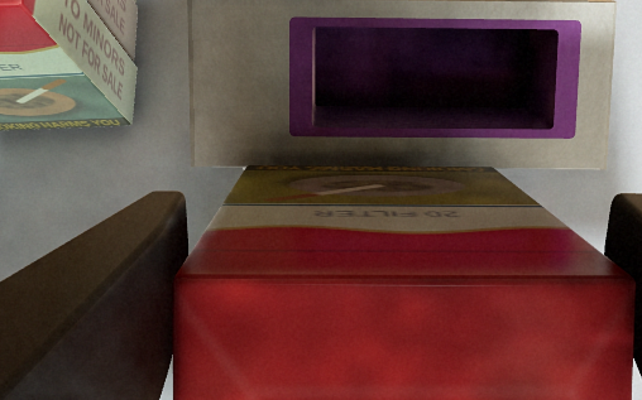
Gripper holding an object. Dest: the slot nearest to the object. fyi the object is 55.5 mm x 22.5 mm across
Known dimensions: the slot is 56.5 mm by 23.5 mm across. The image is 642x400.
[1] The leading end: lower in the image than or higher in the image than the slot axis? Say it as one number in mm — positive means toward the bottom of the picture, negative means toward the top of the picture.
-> 29.3

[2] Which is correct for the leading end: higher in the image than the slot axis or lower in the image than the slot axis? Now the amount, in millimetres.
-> Lower, 29.3 mm

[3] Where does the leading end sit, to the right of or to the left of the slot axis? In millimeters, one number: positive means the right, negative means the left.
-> -15.2

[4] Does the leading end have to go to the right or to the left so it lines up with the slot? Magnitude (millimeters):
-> Right, 15.2 mm

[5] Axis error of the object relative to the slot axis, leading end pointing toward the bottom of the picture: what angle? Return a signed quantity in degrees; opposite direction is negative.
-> 5

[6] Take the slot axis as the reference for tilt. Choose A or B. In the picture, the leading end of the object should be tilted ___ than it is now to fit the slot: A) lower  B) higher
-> B

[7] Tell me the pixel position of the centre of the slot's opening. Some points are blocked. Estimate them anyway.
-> [434, 78]

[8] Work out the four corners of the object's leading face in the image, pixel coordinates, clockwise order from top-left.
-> [245, 164], [494, 166], [492, 265], [245, 264]

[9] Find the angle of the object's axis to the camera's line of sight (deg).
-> 12°

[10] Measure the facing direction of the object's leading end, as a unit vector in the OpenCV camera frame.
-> [-0.03, -0.07, 1.00]

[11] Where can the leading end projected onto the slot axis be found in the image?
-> [440, 85]

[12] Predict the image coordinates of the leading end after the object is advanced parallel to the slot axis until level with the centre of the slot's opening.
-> [368, 201]
